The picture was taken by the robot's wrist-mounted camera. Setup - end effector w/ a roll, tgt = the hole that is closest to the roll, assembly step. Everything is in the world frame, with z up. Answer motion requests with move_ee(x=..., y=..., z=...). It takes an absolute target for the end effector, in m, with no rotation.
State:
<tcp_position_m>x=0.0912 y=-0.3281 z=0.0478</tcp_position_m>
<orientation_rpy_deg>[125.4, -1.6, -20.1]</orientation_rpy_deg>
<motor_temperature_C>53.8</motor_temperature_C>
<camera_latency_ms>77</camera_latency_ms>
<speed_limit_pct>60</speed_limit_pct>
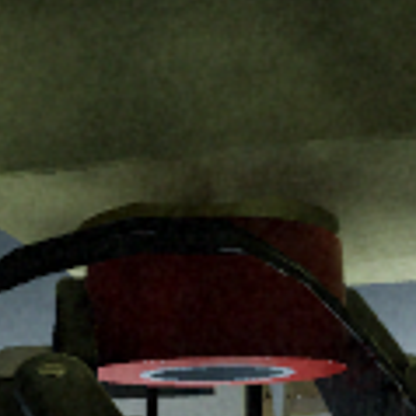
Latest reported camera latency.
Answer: 77 ms

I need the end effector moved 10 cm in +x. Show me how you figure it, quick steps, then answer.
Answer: Now at x=0.0912 y=-0.3281 z=0.0478
Move by x=0.1000 y=0.0000 z=0.0000
x: 0.0912 + 0.1000 = 0.1912
y: -0.3281 + 0.0000 = -0.3281
z: 0.0478 + 0.0000 = 0.0478
So: move_ee(x=0.1912, y=-0.3281, z=0.0478)
